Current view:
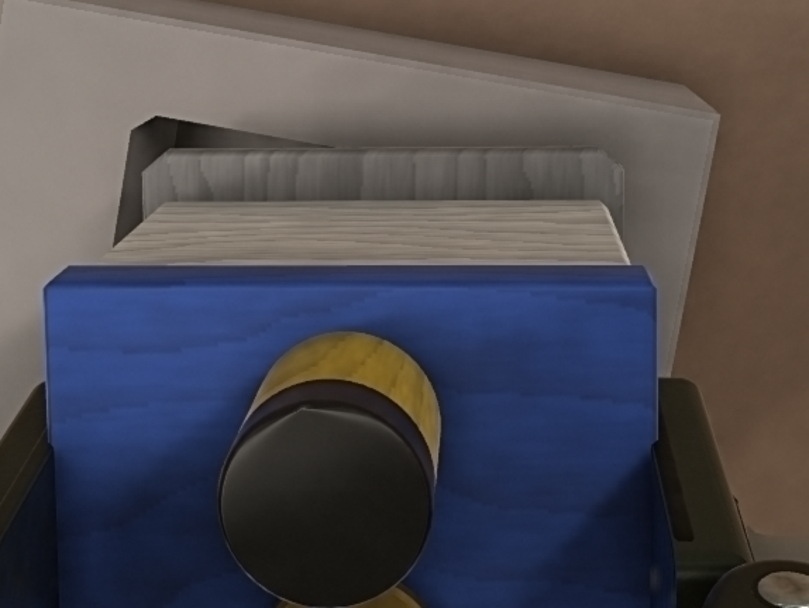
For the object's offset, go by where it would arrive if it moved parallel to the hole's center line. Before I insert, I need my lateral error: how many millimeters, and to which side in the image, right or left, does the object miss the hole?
9.6 mm, right

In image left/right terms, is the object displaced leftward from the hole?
No

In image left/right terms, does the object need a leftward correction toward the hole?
Yes

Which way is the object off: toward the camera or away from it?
Toward the camera, 6.0 mm.

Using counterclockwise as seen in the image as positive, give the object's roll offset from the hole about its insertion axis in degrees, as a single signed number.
11

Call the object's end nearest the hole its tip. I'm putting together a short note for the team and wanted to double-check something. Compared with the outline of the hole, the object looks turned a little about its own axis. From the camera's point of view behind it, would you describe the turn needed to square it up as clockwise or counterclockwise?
Clockwise
